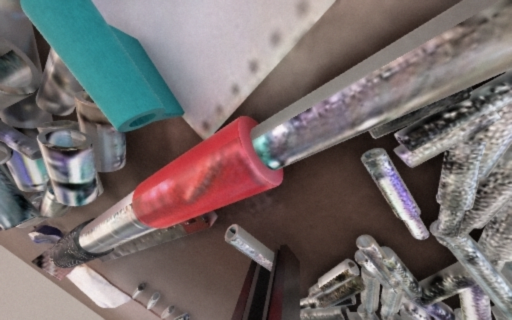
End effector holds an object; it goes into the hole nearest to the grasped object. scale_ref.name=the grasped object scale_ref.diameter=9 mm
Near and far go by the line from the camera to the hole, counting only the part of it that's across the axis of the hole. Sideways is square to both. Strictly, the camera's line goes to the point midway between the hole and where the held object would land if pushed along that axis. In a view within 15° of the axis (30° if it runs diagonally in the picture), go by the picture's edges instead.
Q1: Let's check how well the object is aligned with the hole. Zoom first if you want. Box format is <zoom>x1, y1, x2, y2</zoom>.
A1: <zoom>80, 60, 340, 320</zoom>
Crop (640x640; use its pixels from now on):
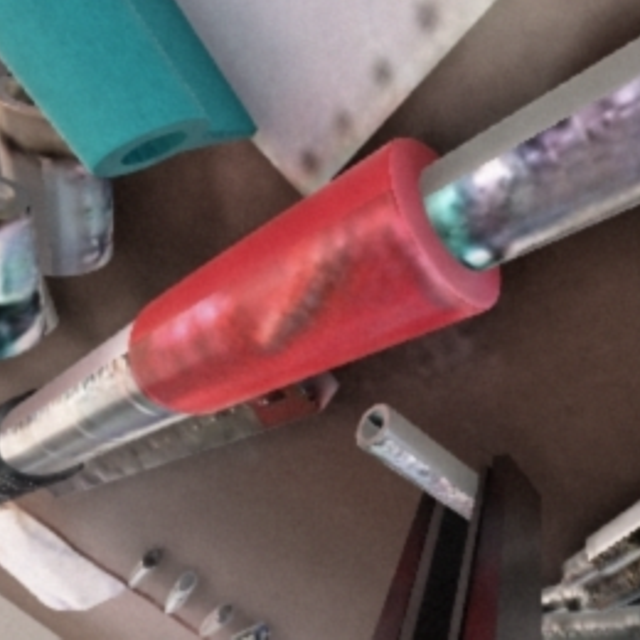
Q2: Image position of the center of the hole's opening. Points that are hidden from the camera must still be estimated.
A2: (155, 148)
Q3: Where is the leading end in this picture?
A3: (372, 424)
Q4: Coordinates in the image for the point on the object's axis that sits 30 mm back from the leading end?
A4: (459, 487)
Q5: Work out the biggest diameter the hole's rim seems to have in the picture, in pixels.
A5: 72 px
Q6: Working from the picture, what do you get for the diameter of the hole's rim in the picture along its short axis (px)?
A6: 18 px
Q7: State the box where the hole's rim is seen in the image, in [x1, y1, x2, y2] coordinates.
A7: [121, 131, 187, 164]
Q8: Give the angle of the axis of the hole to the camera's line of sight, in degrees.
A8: 76.0 deg
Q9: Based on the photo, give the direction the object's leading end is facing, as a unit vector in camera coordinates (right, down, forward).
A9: [-0.59, -0.67, -0.46]
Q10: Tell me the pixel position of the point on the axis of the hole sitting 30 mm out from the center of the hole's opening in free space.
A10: (271, 306)
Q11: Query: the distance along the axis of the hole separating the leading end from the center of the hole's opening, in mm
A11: 60.0 mm
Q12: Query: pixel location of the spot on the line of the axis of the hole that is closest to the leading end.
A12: (366, 436)
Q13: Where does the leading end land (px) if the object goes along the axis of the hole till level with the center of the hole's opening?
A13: (171, 144)
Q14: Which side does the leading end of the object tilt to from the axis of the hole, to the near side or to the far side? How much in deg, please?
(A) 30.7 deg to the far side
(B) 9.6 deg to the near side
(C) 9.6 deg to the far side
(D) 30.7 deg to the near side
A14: B
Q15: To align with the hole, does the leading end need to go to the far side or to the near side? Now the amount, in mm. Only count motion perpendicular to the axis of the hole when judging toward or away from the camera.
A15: Near side, 1.9 mm
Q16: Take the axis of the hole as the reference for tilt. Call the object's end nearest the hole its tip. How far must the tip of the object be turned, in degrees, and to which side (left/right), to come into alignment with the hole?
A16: 14.1 degrees, right
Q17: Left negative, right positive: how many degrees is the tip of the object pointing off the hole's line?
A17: -14.1°
